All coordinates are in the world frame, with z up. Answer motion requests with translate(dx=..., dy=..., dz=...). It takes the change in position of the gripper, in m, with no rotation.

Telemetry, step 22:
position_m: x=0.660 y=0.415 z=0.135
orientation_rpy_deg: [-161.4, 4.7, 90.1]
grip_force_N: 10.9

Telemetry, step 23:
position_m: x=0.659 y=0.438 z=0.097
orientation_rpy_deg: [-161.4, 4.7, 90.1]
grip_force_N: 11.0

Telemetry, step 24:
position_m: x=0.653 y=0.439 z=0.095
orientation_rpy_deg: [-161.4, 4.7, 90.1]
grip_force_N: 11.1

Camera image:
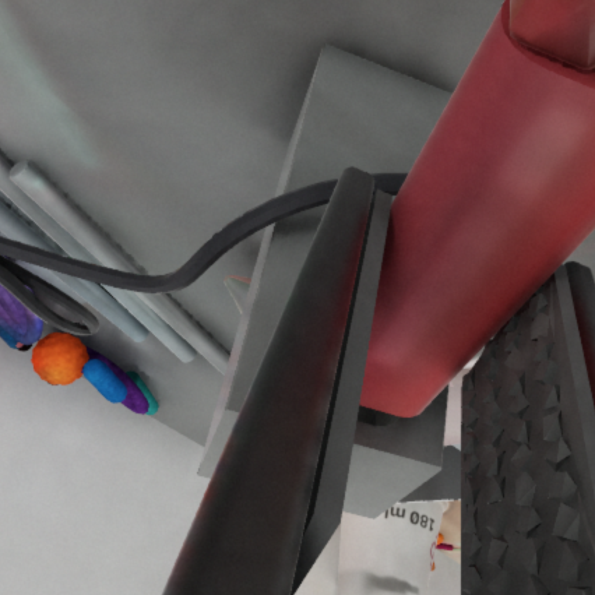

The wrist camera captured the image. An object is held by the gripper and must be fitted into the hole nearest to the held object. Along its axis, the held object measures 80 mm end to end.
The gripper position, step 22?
x=0.660 y=0.415 z=0.135
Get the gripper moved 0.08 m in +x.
translate(dx=0.080, dy=0.000, dz=0.000)
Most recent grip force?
11.1 N
